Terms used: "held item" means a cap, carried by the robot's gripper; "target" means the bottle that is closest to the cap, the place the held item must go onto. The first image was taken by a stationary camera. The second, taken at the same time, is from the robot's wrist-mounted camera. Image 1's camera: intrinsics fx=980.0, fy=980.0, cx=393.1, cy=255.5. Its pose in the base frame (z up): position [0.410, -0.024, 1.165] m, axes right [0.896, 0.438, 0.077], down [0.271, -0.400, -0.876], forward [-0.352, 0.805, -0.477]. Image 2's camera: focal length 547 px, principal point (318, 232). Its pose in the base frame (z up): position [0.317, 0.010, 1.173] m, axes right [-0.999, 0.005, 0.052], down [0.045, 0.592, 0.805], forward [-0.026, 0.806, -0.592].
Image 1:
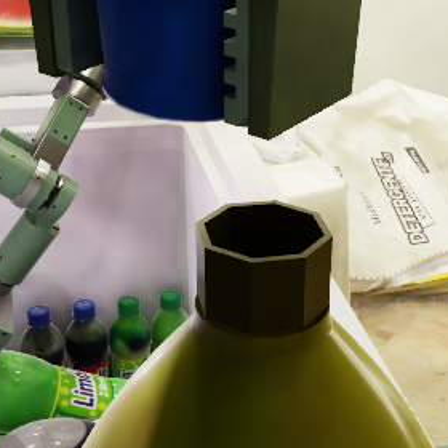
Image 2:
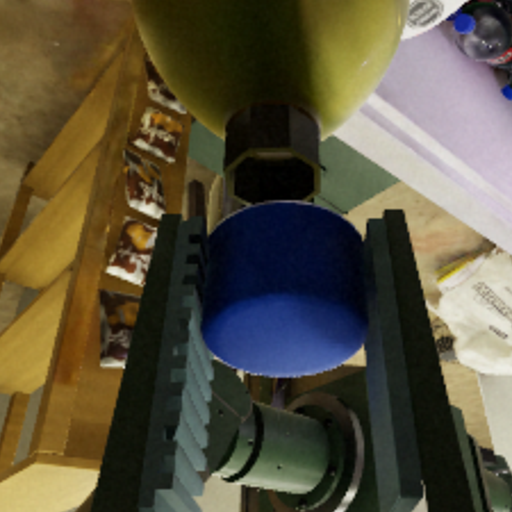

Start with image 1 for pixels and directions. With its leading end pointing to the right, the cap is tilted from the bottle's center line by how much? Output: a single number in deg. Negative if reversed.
3.1
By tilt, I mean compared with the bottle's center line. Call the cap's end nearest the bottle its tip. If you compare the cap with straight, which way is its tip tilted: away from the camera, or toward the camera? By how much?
Away from the camera, 5.7 degrees
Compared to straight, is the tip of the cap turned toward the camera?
No
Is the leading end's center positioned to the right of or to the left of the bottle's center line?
Left
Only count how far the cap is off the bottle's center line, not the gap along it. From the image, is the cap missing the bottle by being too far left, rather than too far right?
Yes
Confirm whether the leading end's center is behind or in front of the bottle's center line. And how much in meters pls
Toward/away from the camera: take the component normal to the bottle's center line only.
In front, 0.0089 m
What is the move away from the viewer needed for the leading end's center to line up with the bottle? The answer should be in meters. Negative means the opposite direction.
0.0089
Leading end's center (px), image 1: (204, 77)
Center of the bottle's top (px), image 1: (265, 229)
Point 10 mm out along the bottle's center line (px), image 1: (265, 179)
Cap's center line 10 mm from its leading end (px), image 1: (199, 16)
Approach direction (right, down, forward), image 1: [-0.08, 0.88, 0.48]
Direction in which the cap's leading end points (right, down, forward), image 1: [-0.04, 0.82, 0.57]
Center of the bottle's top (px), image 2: (272, 181)
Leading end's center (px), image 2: (285, 258)
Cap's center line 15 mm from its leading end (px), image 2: (285, 323)
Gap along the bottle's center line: 0.0318 m
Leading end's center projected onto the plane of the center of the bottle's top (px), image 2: (283, 143)
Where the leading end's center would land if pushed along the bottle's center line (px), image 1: (207, 252)
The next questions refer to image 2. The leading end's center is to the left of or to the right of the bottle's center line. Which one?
Right
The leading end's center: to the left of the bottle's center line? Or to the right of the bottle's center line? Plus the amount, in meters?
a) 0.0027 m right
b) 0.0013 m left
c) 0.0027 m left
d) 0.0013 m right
a
